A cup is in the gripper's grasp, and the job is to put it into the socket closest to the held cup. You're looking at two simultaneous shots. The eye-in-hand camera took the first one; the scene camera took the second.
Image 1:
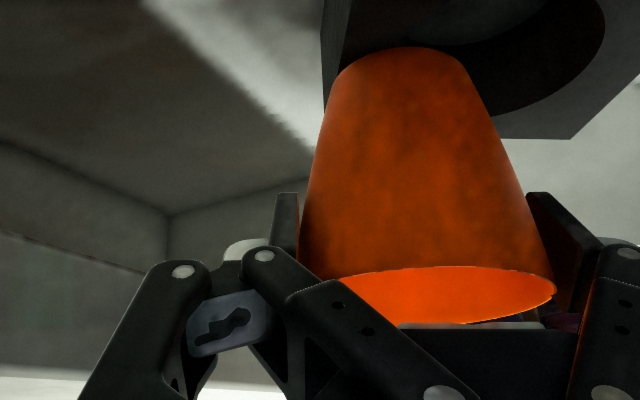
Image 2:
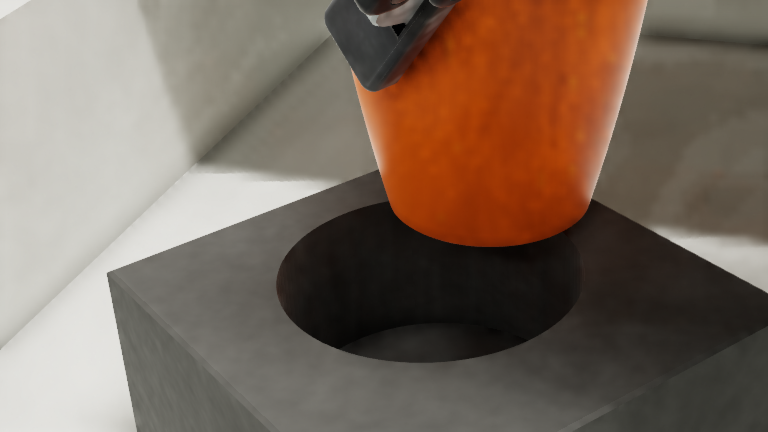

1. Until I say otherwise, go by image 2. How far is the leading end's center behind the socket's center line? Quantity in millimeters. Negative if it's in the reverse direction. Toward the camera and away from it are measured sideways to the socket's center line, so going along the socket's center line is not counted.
29.7

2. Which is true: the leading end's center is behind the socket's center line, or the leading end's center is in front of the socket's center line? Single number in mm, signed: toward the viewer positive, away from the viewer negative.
-29.7

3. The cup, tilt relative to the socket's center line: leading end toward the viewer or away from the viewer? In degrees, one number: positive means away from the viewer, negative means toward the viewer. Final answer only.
0

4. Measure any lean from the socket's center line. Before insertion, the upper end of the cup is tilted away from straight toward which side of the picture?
Right

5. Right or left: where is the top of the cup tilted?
right
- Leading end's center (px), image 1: (398, 92)
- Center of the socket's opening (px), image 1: (490, 63)
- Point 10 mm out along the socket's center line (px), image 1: (495, 86)
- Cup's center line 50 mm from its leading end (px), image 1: (410, 216)
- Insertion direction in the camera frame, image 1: [-0.04, -0.91, 0.41]
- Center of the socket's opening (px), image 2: (429, 271)
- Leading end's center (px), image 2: (488, 198)
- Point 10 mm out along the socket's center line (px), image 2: (427, 235)
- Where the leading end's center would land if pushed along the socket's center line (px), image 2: (489, 207)
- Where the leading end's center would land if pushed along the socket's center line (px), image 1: (397, 86)

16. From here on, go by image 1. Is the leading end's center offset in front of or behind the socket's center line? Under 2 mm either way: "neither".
neither

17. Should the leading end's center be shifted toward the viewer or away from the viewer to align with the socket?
Toward

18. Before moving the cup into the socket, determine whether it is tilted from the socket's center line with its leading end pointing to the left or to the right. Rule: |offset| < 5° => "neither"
neither
